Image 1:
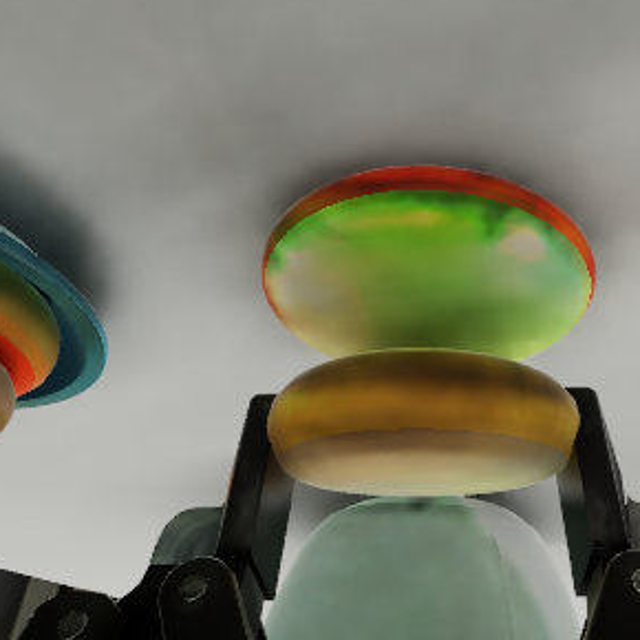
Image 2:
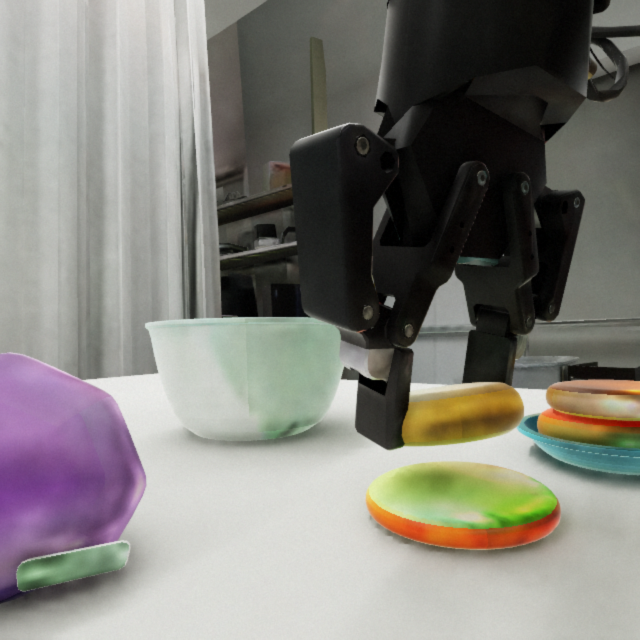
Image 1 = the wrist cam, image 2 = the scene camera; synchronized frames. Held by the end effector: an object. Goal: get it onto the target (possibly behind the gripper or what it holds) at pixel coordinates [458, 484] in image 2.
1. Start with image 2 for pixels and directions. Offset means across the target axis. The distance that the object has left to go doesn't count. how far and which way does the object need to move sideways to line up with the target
4.5 mm right

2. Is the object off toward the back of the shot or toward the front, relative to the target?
Toward the back

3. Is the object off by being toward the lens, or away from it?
Away from the lens, 2.5 mm.

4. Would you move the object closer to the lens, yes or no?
Yes

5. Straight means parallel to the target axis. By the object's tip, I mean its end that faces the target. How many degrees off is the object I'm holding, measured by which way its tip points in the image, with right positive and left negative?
7°

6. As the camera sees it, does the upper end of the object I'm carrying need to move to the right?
Yes

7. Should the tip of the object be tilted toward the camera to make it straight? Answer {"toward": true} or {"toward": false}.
{"toward": false}

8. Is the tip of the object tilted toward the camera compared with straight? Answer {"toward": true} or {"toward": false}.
{"toward": true}

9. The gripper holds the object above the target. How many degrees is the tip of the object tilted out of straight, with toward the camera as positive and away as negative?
+5°
